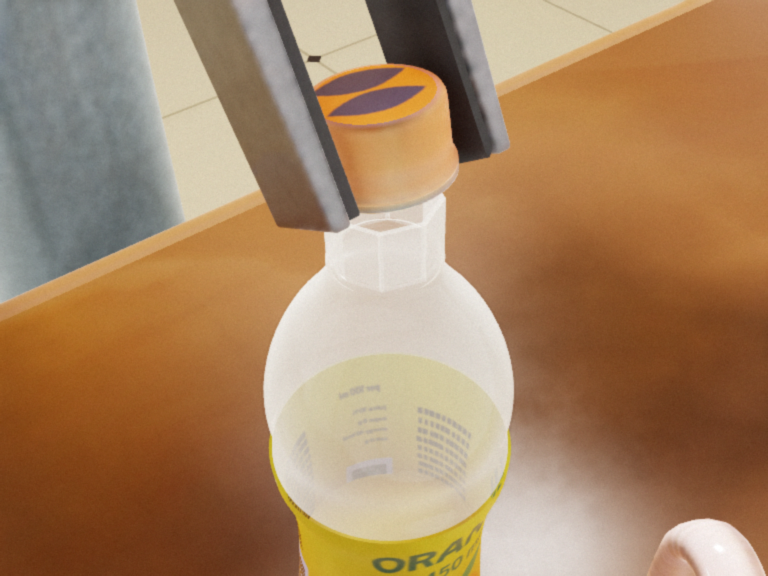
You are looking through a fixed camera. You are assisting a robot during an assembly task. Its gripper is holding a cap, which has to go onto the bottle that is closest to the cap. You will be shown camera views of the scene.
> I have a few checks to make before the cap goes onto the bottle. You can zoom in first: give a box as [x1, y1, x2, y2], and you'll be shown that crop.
[240, 90, 460, 310]
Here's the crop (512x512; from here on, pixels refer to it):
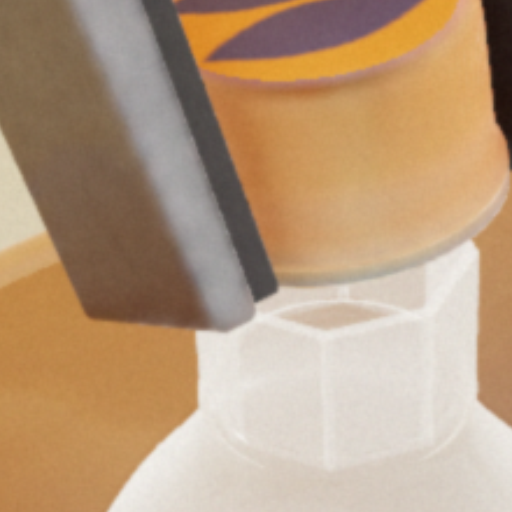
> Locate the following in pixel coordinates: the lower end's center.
(334, 194)
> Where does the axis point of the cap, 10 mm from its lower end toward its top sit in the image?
(322, 103)
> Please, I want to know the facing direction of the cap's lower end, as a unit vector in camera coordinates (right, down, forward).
[0.11, 0.79, 0.61]
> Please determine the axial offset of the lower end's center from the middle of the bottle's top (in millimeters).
6.7
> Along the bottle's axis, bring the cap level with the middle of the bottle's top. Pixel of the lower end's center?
(336, 251)
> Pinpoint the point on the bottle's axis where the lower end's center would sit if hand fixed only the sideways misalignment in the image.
(330, 192)
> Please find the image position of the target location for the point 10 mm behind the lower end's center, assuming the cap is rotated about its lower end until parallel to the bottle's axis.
(331, 106)
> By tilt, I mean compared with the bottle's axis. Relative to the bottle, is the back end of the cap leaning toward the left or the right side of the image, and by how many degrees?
Toward the left side, 4 degrees
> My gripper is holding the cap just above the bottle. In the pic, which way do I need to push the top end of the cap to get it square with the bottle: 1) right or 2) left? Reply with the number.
1
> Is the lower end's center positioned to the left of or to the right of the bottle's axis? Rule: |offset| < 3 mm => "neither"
neither
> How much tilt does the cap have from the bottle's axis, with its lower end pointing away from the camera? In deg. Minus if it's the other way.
-4
